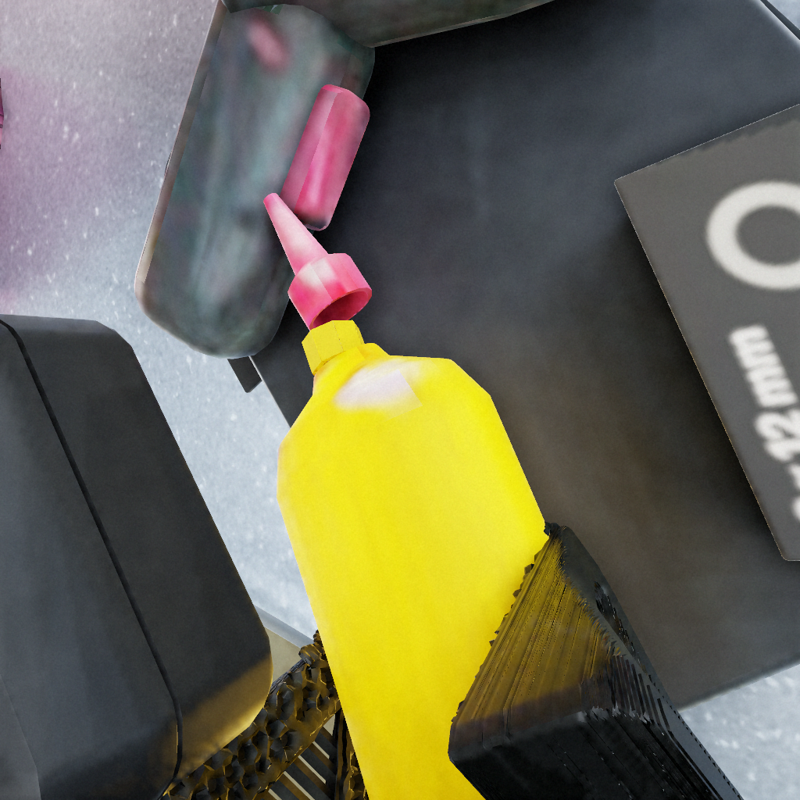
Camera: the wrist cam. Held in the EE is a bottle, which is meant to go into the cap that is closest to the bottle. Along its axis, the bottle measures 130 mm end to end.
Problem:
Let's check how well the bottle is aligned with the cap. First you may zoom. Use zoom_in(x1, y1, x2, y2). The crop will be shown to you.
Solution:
zoom_in(240, 230, 560, 550)
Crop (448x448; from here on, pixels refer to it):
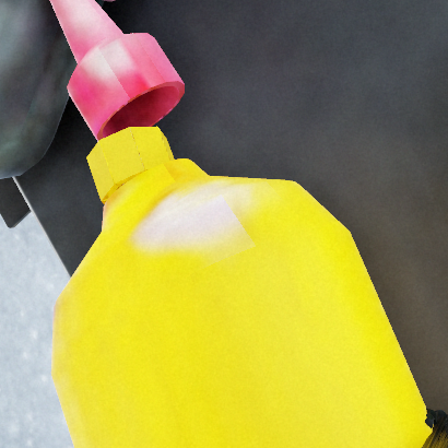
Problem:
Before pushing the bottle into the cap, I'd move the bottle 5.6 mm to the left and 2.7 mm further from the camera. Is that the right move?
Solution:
Not yet. That move goes the wrong way. Swing the bottle's rear end 10° to the right and 10° further from the camera, pivoting on its leading end. Shift the bottle 5.6 mm to the right and 2.7 mm further from the camera. Then slide it straight in.
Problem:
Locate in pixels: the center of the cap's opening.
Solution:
[140, 112]
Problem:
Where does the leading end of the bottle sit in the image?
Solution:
[127, 148]
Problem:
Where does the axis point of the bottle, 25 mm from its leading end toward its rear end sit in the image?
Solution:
[170, 269]
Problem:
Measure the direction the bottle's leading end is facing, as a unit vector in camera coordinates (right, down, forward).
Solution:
[-0.34, -0.88, 0.33]
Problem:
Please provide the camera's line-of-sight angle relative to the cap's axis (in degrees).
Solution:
71
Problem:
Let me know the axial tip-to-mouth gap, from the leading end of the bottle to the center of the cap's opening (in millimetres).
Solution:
5.3
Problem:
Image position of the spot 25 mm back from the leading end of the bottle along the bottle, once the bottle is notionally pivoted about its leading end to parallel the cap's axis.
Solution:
[196, 262]
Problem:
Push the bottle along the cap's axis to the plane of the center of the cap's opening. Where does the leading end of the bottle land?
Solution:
[112, 124]
